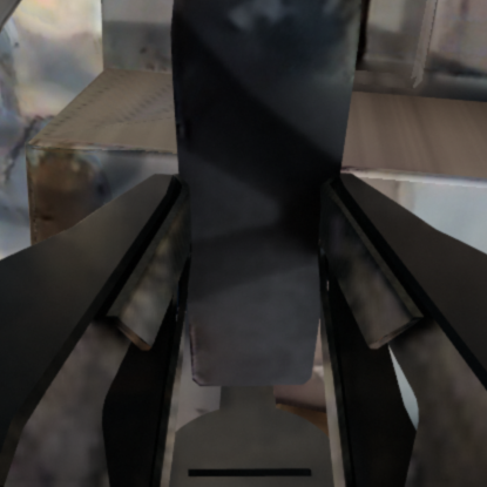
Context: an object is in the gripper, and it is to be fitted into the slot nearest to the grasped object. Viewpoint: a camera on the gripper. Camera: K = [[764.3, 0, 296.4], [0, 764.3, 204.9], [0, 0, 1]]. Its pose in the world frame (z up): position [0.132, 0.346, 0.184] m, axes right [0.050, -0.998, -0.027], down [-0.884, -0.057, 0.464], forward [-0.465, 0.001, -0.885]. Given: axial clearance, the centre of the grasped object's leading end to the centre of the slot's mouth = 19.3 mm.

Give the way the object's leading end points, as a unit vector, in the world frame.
[-0.98, 0.02, -0.18]
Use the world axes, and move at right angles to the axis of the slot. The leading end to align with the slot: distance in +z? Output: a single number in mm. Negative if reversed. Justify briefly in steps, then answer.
Move right ≈ 0.2 mm, along [0.00, -1.00, -0.06]
Move away from the camera ≈ -3.6 mm, along [0.00, 0.06, -1.00]
z: 0.2 × -0.06 + -3.6 × -1.0 = 3.6 mm
=> +3.6
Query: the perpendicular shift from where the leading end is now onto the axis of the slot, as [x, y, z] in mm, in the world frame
[0.0, -0.4, 3.6]
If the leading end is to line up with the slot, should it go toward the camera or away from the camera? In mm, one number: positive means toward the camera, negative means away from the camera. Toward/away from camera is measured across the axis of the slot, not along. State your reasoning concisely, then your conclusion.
Leading end at (251, 384), slot at (249, 472)
Gap along the axis ≈ 19.3 mm
Pushed straight in, it lands at (249, 458)
Its miss has a component of 14.0 px away from the camera
Scale that way ≈ 3.86 px/mm
Offset = 14.0 / 3.86 = 3.6 mm
=> +3.6
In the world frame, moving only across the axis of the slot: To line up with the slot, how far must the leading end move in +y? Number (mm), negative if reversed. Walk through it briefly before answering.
Move right ≈ 0.2 mm, along [0.00, -1.00, -0.06]
Move away from the camera ≈ -3.6 mm, along [0.00, 0.06, -1.00]
y: 0.2 × -1.0 + -3.6 × 0.06 = -0.4 mm
=> -0.4
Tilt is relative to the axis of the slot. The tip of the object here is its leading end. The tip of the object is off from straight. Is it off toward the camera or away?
away
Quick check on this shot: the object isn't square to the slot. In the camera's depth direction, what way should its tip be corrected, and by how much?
Toward the camera, 10°
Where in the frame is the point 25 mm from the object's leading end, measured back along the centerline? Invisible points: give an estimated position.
(255, 289)
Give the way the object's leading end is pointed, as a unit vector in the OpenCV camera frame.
[-0.06, 0.79, 0.62]
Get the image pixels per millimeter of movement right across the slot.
5.1
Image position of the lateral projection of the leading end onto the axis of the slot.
(252, 397)
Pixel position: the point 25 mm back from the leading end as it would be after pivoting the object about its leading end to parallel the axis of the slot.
(254, 273)
